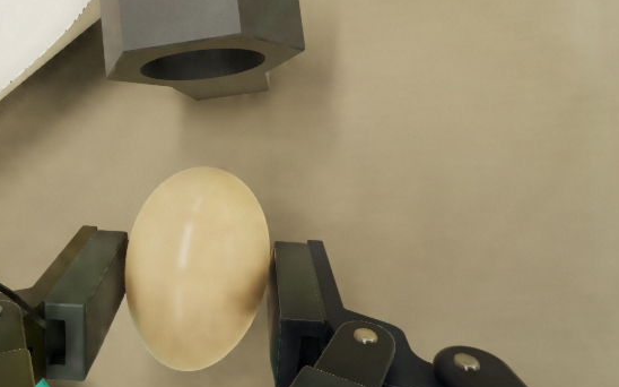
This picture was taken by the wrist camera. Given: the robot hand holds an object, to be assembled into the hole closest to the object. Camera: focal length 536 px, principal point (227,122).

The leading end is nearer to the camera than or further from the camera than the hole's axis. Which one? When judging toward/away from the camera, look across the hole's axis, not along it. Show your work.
Leading end at (212,167), hole at (203,66)
Gap along the axis ≈ 33.9 mm
Pushed straight in, it lands at (200,56)
Its miss has a component of 9.9 px nearer to the camera
Scale that way ≈ 0.76 px/mm
Offset = 9.9 / 0.76 = 13.0 mm
=> Nearer

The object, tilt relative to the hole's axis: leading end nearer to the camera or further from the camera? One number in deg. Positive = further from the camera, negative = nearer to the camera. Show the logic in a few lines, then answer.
If it were straight, the object would be seen about 88° from end-on
It's seen about 96° from end-on
Its back end leans 96 - 88 = 8° further from the camera, so its leading end points nearer to the camera
=> -8

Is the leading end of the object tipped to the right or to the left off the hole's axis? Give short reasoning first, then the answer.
Leading end at (212,167)
50 mm back along its center line: (186,333)
If it were straight, that would be at (231,342)
The difference has a component of 43.9 px to the left
At about 3.43 px/mm, that's 43.9 / 3.43 = 12.8 mm
Its back end leans asin(12.8 / 50) = 15° that way, so its leading end points to the right
=> Right

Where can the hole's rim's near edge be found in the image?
(201,49)

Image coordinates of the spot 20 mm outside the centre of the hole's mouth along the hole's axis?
(209,126)

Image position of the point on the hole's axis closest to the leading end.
(214,169)

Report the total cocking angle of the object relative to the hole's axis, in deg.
17°
